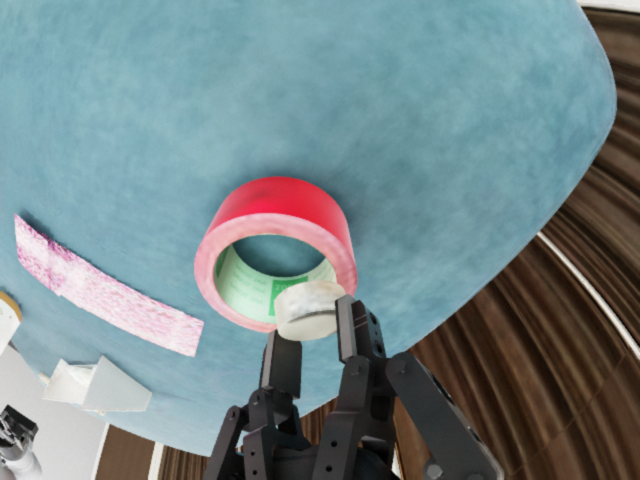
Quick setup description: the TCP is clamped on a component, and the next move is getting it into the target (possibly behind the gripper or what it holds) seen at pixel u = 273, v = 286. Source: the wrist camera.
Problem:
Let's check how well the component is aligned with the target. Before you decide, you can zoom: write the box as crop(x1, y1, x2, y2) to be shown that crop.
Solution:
crop(160, 50, 500, 390)
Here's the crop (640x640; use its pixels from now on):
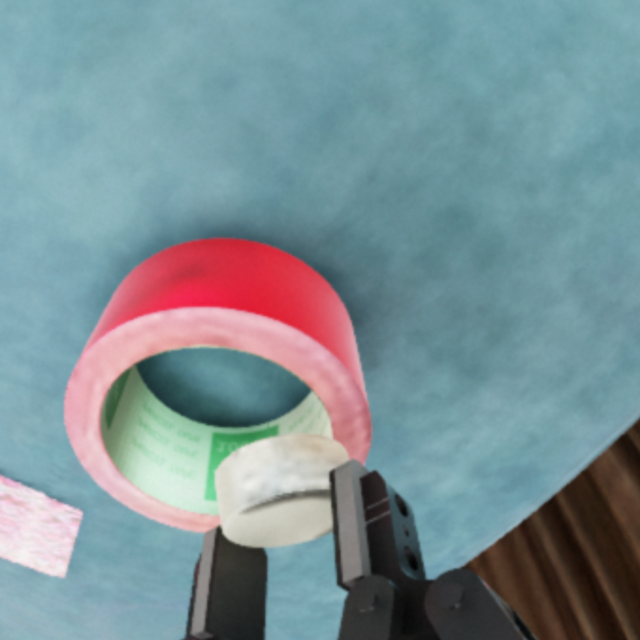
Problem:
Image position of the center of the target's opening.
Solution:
x=214, y=445
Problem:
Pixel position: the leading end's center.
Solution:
x=281, y=468
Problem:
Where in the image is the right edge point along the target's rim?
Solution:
x=332, y=452
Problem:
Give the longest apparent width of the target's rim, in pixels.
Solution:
236
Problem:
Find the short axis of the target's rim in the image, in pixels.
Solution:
168
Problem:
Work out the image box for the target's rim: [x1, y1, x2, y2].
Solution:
[98, 346, 333, 517]
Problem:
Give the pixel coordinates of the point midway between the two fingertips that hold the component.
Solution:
x=295, y=526
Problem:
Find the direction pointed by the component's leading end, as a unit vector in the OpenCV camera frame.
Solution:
[-0.20, -0.76, 0.62]
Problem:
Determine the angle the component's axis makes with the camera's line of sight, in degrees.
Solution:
63.1
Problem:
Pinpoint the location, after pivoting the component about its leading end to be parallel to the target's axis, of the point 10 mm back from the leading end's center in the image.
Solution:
x=281, y=493
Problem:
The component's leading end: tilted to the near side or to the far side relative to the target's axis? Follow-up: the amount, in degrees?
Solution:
14.0° to the near side
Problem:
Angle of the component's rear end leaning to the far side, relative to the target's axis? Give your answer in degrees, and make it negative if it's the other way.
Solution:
14.0
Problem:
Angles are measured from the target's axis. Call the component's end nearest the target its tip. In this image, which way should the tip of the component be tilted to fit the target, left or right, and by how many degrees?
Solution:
Right, 11.9 degrees
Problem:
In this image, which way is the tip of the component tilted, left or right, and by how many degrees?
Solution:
Left, 11.9 degrees
